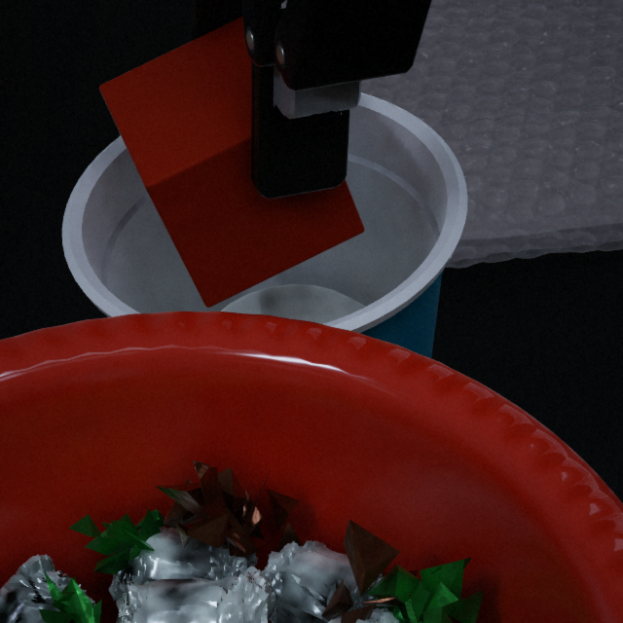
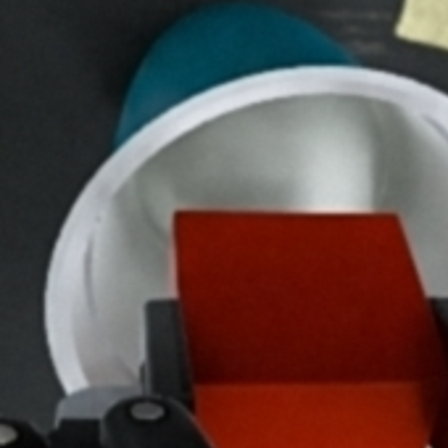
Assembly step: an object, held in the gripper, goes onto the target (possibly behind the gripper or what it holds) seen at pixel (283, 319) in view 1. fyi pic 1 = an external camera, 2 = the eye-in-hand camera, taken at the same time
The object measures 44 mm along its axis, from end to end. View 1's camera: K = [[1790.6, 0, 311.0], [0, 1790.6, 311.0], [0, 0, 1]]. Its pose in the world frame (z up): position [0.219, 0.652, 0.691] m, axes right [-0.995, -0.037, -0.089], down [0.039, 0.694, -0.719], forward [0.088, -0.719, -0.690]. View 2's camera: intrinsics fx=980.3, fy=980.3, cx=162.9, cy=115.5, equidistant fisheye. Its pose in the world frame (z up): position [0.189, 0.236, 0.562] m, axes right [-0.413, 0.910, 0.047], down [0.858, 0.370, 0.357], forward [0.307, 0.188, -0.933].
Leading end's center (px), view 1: [259, 219]
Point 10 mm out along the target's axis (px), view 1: [280, 291]
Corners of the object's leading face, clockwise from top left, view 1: [158, 206], [307, 134], [366, 232], [207, 310]
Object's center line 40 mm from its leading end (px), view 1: [208, 105]
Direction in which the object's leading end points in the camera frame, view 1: [0.29, 0.65, 0.71]
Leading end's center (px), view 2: [274, 294]
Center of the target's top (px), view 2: [278, 218]
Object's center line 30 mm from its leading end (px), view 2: [292, 406]
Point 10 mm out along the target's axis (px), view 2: [285, 238]
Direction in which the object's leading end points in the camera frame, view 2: [-0.03, -0.55, 0.84]
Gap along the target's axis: 31.4 mm
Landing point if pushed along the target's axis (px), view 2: [254, 223]
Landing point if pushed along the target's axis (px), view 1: [272, 307]

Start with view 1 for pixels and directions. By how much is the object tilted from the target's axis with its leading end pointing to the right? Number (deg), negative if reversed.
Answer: 12

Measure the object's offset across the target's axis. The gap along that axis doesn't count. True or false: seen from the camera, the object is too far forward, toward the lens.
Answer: False

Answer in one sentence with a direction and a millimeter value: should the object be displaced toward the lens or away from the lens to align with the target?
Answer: It should be displaced 5.0 mm toward the lens.

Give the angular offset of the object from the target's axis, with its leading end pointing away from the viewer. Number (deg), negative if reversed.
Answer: 2

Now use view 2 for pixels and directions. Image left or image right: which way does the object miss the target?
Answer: Image left
